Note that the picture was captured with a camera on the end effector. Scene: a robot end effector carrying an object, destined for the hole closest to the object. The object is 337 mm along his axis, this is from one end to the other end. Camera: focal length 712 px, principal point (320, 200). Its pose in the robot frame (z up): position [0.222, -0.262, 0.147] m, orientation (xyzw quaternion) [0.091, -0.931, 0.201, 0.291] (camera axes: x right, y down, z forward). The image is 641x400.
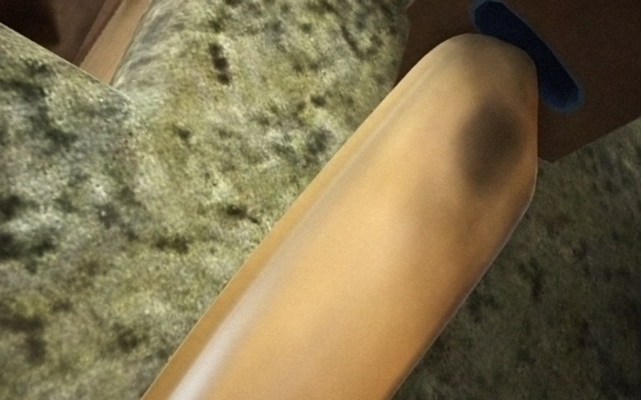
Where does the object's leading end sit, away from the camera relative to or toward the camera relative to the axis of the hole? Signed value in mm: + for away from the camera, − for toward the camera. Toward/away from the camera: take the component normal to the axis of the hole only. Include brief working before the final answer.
Leading end at (513, 64), hole at (527, 55)
Gap along the axis ≈ 9.3 mm
Pushed straight in, it lands at (525, 44)
Its miss has a component of 8.5 px toward the camera
Scale that way ≈ 3.81 px/mm
Offset = 8.5 / 3.81 = 2.2 mm
=> -2.2
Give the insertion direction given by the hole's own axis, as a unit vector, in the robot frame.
[-0.52, -0.85, 0.00]
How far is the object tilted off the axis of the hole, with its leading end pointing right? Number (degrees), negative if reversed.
3
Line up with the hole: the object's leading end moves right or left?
right
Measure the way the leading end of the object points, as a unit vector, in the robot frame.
[-0.57, -0.82, 0.01]
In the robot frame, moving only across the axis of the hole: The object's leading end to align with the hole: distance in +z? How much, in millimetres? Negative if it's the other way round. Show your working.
Move right ≈ 1.6 mm, along [-0.77, 0.47, 0.44]
Move away from the camera ≈ 2.2 mm, along [-0.37, 0.23, -0.90]
z: 1.6 × 0.44 + 2.2 × -0.9 = -1.3 mm
=> -1.3
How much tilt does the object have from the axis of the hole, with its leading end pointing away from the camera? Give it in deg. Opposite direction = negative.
1
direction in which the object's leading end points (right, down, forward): [0.52, -0.58, 0.63]
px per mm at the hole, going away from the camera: 3.8
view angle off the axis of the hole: 33°
